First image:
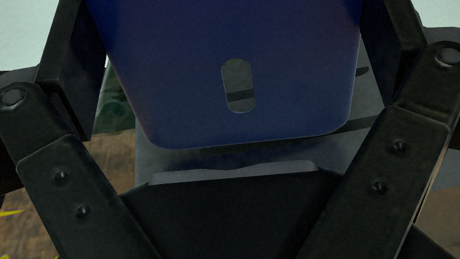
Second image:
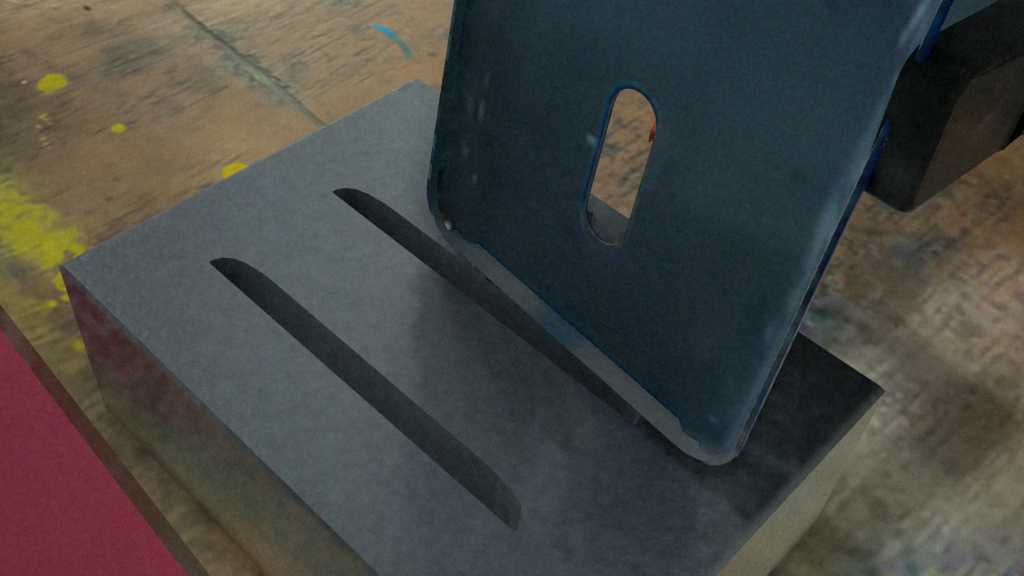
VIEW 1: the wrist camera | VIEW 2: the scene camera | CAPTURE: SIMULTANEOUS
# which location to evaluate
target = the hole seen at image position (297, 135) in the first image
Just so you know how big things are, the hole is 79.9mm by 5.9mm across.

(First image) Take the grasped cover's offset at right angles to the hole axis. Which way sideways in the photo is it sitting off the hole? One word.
left
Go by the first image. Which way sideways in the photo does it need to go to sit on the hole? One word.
right
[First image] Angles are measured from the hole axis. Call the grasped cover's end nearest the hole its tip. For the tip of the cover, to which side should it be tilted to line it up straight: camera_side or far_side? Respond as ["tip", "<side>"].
["tip", "camera_side"]
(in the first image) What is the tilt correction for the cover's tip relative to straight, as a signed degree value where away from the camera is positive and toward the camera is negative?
-8°
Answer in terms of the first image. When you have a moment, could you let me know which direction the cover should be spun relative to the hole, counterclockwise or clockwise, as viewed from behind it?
Counterclockwise
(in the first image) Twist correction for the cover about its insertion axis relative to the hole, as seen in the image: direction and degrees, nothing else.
counterclockwise 6°
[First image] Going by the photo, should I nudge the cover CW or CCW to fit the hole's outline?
Nudge it 6° CCW.
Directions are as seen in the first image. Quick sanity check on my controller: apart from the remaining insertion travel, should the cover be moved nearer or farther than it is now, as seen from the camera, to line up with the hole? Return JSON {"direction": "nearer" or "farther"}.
{"direction": "farther"}
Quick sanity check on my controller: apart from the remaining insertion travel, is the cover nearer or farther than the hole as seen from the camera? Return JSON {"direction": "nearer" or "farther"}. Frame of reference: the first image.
{"direction": "nearer"}
